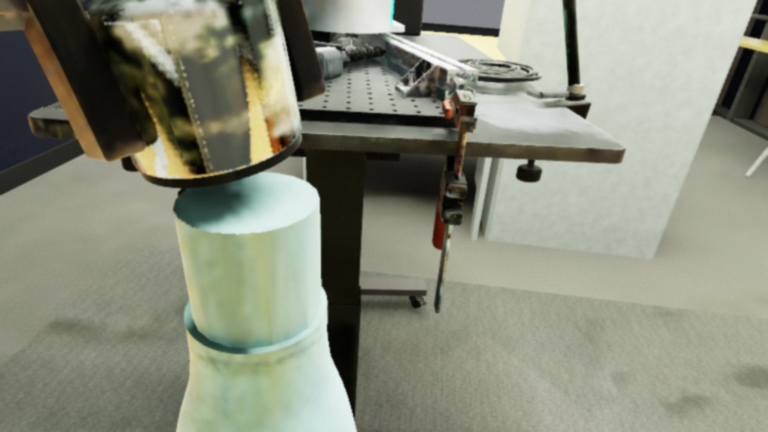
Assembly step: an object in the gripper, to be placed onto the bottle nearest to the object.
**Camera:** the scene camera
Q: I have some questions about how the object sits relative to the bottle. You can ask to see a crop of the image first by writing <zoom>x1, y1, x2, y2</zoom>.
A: <zoom>30, 0, 400, 370</zoom>
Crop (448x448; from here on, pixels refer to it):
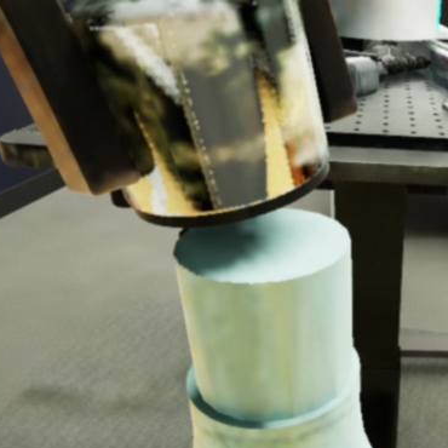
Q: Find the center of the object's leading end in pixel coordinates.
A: (235, 182)
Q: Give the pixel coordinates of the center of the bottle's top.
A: (264, 239)
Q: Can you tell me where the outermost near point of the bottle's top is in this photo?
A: (270, 281)
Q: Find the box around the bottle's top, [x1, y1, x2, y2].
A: [173, 206, 351, 282]
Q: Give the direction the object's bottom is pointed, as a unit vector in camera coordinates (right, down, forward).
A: [0.11, 0.84, 0.54]
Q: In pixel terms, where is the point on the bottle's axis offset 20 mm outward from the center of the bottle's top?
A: (256, 135)
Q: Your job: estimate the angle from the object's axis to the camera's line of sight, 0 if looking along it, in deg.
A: 69°
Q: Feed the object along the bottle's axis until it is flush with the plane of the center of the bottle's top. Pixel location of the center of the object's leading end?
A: (239, 224)
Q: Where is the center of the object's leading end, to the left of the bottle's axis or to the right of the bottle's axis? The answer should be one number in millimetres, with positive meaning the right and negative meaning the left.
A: -4.5
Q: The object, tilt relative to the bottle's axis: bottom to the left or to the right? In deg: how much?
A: right, 11°
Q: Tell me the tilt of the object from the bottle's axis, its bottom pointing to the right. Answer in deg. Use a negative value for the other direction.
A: 11
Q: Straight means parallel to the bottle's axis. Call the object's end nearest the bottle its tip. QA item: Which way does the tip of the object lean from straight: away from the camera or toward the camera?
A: The tip leans 2° away from the camera.
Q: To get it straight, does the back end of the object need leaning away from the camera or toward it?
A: Away from the camera
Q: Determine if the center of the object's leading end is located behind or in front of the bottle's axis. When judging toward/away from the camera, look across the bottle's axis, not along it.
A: behind
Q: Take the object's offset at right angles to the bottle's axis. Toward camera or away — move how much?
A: 7.8 mm toward the camera.
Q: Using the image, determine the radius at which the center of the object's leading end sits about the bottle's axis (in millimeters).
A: 9.0 mm
